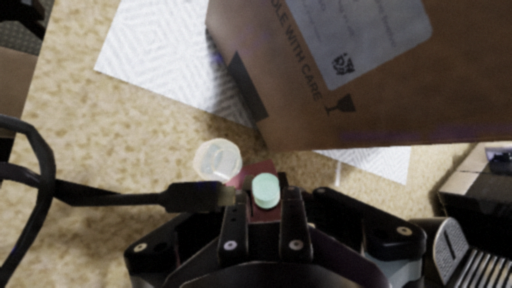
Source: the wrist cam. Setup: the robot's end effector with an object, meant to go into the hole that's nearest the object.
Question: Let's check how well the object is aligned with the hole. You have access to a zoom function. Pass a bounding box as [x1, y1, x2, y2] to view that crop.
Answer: [200, 150, 300, 250]
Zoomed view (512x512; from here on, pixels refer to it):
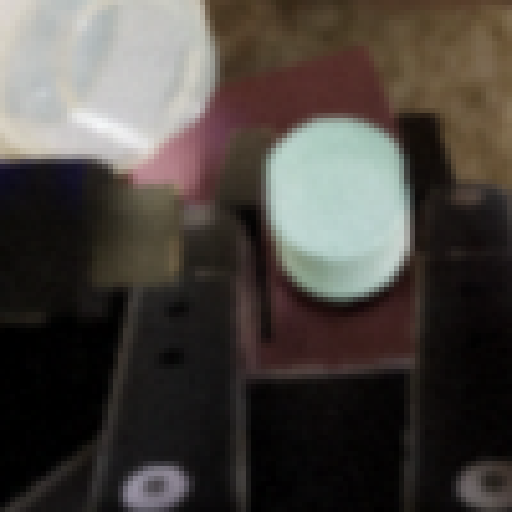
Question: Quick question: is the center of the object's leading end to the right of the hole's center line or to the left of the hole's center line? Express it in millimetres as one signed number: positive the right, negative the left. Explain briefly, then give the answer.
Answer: Leading end at x=342, y=231, hole at x=337, y=242
Gap along the axis ≈ 6.6 mm
Pushed straight in, it lands at x=340, y=243
Its miss has a component of 3.6 px to the right
Scale that way ≈ 5.39 px/mm
Offset = 3.6 / 5.39 = 0.7 mm
Final answer: +0.7
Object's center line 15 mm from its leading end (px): x=337, y=197
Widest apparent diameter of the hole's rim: 143 px
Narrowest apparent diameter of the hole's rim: 138 px
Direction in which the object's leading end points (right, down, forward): [0.10, 0.60, 0.79]
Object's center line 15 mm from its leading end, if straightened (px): x=345, y=202
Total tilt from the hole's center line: 6°
